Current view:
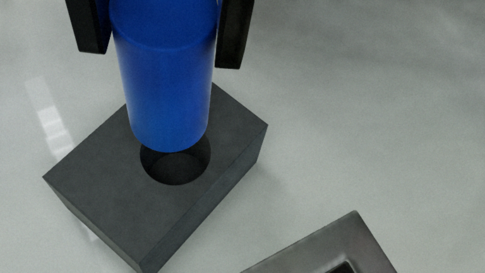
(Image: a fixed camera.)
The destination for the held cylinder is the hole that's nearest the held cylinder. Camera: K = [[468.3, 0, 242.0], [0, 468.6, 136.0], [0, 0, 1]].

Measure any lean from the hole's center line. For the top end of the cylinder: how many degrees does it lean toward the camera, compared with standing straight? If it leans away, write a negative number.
-2°
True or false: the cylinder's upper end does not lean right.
false
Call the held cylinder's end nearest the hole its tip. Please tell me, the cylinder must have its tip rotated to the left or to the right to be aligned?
To the right.
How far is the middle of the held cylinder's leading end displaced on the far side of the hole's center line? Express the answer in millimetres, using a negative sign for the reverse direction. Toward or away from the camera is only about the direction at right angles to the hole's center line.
2.6
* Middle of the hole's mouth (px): (175, 151)
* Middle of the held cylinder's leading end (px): (169, 118)
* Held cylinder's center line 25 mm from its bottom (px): (167, 81)
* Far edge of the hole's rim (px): (173, 120)
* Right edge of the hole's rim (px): (211, 148)
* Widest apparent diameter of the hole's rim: 71 px
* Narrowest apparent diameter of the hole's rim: 64 px
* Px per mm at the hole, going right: 2.3
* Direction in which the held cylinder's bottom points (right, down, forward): [-0.12, 0.46, 0.88]
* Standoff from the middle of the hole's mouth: 26.3 mm
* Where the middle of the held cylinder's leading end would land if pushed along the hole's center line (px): (171, 146)
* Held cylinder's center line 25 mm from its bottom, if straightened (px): (166, 83)
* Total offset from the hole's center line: 3.0 mm
